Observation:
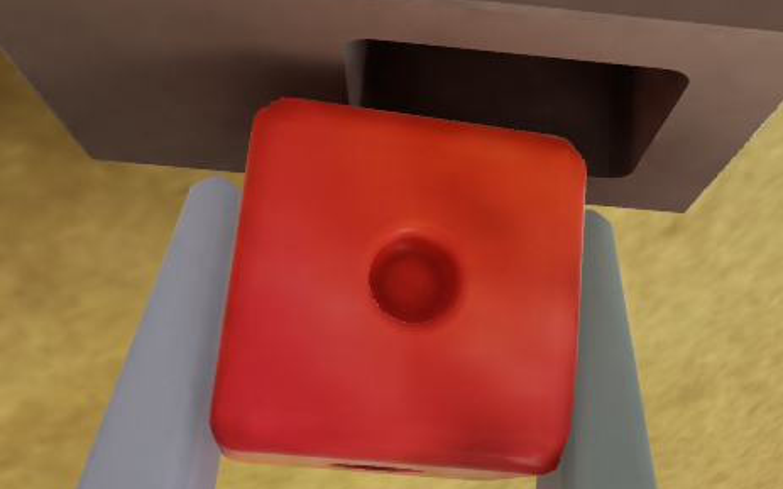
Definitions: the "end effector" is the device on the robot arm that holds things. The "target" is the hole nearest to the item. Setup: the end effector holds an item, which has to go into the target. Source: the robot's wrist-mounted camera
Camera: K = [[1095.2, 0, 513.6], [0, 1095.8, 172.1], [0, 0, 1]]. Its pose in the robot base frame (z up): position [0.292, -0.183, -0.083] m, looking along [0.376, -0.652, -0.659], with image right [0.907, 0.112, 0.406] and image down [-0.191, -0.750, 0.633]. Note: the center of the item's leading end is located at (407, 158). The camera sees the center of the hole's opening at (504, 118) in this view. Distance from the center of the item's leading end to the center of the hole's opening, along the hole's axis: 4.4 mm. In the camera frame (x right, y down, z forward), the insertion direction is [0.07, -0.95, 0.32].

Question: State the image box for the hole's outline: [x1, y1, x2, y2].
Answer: [341, 35, 696, 180]

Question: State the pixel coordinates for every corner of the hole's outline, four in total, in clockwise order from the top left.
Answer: (341, 35), (696, 71), (627, 180), (355, 154)

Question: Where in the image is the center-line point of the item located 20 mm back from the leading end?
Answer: (389, 335)

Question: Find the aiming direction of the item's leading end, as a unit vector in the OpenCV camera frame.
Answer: [0.07, -0.95, 0.31]

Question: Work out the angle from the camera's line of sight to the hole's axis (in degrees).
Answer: 69

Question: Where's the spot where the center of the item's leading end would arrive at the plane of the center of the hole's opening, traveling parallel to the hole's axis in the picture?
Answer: (410, 122)

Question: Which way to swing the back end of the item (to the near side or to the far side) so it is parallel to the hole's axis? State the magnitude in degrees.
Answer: 1° to the near side

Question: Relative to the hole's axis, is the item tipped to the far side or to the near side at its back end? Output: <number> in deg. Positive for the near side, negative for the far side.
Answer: -1

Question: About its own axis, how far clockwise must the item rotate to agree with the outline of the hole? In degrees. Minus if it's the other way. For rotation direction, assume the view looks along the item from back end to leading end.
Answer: -8

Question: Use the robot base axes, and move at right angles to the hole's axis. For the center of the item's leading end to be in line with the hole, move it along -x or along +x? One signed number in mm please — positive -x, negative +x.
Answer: -9

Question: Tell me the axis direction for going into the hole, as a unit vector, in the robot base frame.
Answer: [0.36, 0.51, -0.78]

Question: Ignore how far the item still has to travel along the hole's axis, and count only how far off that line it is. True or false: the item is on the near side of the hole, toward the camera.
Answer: False

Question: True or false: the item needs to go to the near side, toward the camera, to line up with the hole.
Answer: True

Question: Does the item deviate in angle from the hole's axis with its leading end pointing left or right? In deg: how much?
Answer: 0°

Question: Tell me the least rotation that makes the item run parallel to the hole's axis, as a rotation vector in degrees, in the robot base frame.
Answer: [-1, 0, 0]

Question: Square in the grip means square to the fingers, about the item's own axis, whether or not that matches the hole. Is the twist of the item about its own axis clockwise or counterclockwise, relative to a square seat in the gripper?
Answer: clockwise

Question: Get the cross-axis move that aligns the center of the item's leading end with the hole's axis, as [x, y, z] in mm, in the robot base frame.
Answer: [8.6, 3.5, 6.2]

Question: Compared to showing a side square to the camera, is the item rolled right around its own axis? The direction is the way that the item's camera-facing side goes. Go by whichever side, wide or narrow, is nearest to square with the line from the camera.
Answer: yes
